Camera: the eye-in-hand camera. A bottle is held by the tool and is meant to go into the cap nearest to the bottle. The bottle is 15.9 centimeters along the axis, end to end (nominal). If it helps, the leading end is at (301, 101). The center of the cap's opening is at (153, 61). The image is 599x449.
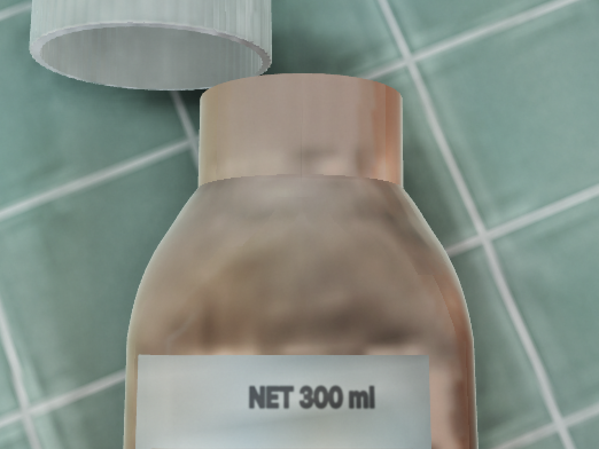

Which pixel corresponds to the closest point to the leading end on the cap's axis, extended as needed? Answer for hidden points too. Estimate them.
(152, 101)

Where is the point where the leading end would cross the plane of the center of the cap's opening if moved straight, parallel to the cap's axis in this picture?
(300, 62)

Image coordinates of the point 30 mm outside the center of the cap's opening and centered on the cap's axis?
(149, 234)

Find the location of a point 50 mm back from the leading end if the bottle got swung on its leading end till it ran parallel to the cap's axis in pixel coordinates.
(301, 399)

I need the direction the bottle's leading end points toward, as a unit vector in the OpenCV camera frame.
[0.01, -0.99, 0.16]

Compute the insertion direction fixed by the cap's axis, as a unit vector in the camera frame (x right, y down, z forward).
[0.00, -0.99, 0.14]

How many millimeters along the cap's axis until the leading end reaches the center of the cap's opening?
7.1 mm

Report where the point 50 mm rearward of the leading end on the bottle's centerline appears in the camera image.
(299, 400)

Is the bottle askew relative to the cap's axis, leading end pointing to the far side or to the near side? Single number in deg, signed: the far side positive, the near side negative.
1

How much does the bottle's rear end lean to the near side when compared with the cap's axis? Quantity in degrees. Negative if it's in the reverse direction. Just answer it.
1
